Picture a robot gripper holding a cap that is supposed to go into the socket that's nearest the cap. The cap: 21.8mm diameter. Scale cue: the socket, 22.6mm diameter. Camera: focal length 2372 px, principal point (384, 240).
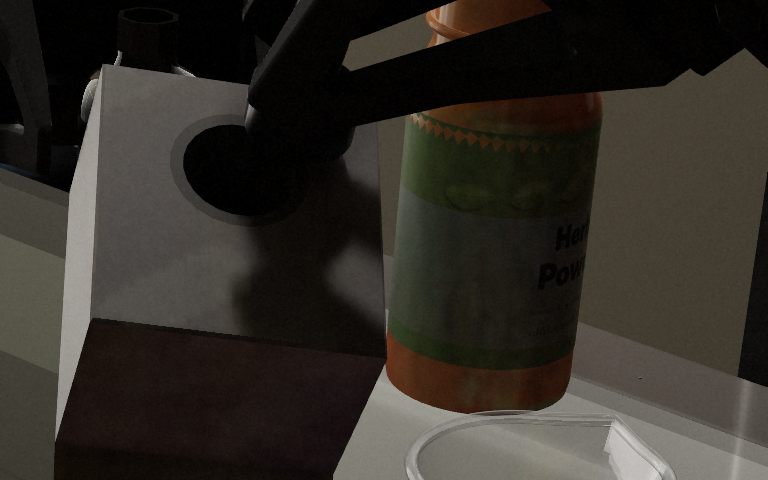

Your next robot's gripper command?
Tilt the cap's tail end 6° right and 8° toward the camera, pivoting on its leading end. Shift the cap 8.2 mm left and 10.7 mm toward the camera. Then push it straight in.

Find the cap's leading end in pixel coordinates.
(298, 130)

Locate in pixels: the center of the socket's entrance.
(239, 169)

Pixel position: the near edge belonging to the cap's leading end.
(285, 165)

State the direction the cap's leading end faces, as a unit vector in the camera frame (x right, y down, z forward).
[-0.19, 0.71, 0.68]

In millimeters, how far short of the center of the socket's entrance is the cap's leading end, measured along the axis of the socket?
4.7 mm

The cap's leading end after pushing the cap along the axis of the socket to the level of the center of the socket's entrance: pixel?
(292, 145)

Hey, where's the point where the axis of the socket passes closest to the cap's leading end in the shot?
(244, 154)

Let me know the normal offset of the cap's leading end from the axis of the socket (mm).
13.5 mm
